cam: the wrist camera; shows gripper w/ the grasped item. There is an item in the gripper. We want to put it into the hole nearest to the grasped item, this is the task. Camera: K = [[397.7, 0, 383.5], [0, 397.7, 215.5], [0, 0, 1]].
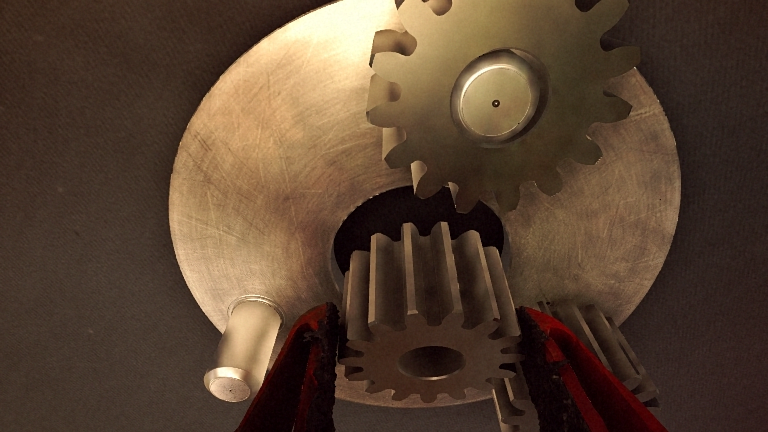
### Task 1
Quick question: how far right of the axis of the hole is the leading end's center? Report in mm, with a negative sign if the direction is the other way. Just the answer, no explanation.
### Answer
0.5

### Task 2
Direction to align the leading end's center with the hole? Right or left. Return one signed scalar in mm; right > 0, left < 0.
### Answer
-0.5

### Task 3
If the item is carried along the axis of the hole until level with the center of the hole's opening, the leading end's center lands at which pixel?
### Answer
(421, 265)

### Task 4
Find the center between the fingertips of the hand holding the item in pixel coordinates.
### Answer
(426, 327)

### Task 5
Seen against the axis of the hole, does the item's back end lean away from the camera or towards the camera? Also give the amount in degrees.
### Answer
away, 10 deg

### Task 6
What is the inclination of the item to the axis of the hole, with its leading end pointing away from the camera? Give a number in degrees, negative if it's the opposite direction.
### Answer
-10

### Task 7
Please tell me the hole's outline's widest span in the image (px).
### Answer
181 px

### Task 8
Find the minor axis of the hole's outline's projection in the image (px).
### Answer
140 px

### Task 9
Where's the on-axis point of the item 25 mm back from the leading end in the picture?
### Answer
(431, 363)

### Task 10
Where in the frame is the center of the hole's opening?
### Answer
(420, 264)

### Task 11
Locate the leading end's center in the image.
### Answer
(423, 276)

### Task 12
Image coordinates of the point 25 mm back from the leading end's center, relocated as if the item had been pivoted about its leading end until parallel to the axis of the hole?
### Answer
(432, 351)

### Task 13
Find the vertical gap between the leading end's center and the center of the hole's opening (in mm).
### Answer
4.6 mm

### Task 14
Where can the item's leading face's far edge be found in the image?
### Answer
(428, 319)

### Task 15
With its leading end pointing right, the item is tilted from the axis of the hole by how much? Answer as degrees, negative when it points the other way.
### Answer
1

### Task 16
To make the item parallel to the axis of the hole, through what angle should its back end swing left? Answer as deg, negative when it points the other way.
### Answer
-1

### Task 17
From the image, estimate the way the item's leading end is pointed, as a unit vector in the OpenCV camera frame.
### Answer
[0.00, -0.68, 0.74]
